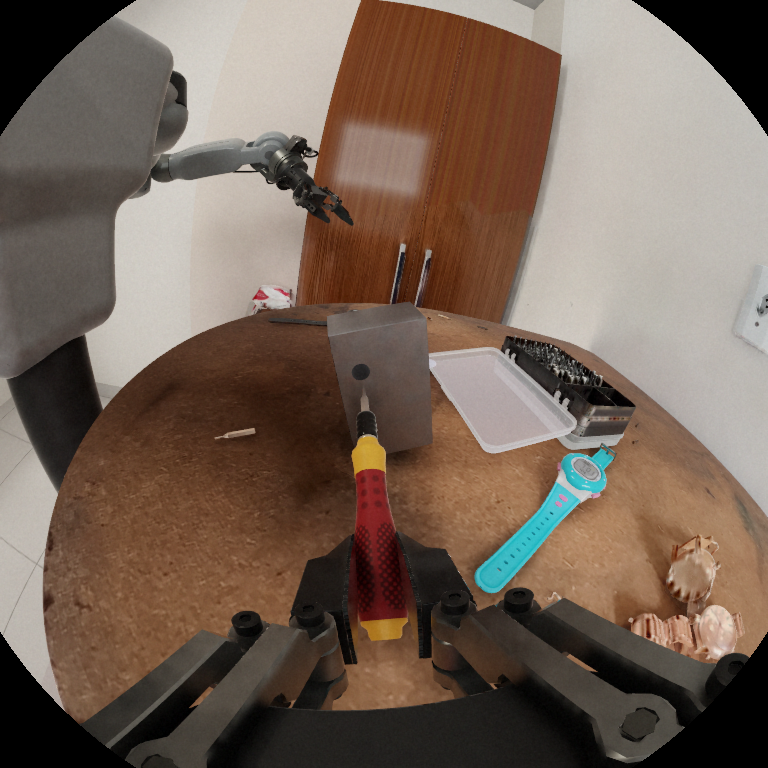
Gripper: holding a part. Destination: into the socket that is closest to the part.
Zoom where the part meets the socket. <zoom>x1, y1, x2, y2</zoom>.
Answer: <zoom>330, 340, 430, 440</zoom>
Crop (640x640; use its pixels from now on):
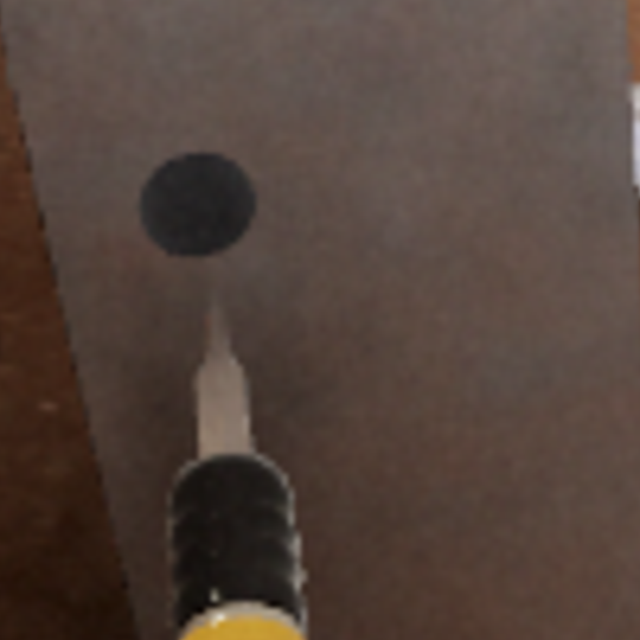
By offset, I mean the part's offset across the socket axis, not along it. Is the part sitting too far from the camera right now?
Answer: Yes
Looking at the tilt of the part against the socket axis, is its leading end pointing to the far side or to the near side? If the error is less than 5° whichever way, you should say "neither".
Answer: Near side
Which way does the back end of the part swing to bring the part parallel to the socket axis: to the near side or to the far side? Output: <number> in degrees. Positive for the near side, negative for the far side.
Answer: 14.0
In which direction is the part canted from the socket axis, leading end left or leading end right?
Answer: Right
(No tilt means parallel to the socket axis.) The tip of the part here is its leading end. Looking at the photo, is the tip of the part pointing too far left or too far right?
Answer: It's pointing too far right.
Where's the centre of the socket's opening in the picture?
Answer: (197, 205)
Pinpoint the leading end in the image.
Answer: (215, 303)
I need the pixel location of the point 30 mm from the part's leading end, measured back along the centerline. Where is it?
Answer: (236, 585)
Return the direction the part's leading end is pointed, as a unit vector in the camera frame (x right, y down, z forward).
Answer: [-0.10, -0.70, 0.70]
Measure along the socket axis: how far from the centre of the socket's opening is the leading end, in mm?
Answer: 2 mm
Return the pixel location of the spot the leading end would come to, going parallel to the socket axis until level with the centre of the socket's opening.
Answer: (213, 294)
